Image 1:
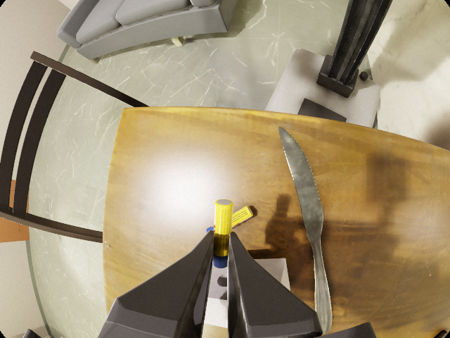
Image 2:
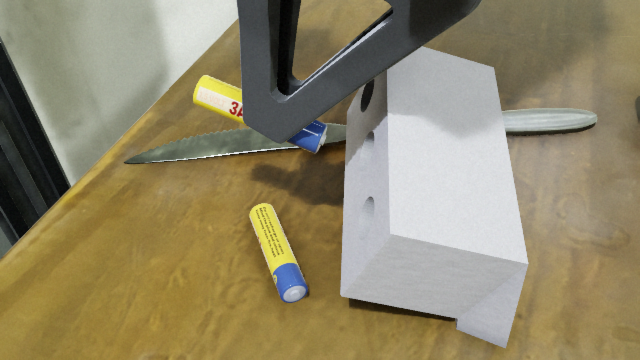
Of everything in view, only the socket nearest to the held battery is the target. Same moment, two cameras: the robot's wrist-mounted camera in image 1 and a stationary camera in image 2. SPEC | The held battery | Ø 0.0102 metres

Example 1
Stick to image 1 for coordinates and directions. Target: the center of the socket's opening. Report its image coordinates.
x=226, y=279
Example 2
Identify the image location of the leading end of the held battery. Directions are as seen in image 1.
x=220, y=264
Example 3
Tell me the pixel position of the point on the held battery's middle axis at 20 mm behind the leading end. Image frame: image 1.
x=222, y=239
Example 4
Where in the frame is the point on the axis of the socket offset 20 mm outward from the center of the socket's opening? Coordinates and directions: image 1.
x=217, y=258
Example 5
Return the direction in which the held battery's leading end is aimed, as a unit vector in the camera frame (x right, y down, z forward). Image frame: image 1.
[-0.05, 0.98, 0.21]
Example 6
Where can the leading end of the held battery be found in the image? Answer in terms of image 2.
x=324, y=140
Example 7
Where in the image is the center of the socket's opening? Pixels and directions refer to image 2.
x=366, y=151
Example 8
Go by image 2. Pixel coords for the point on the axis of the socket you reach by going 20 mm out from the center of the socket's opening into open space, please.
x=307, y=136
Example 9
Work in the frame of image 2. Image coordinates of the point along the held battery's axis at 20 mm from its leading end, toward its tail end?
x=267, y=117
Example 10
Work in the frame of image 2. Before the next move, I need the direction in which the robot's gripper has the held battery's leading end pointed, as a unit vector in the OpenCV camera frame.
[0.92, 0.38, -0.08]
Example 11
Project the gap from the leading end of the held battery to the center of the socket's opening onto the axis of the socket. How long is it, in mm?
14 mm
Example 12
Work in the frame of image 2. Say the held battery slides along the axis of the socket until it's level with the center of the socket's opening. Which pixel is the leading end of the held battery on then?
x=366, y=151
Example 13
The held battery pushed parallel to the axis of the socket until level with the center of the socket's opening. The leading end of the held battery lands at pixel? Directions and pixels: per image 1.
x=226, y=279
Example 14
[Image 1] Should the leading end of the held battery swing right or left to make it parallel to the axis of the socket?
right
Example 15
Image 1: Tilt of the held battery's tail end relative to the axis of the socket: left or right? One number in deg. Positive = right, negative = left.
19
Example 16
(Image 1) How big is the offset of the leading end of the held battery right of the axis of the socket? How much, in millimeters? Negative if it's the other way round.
0
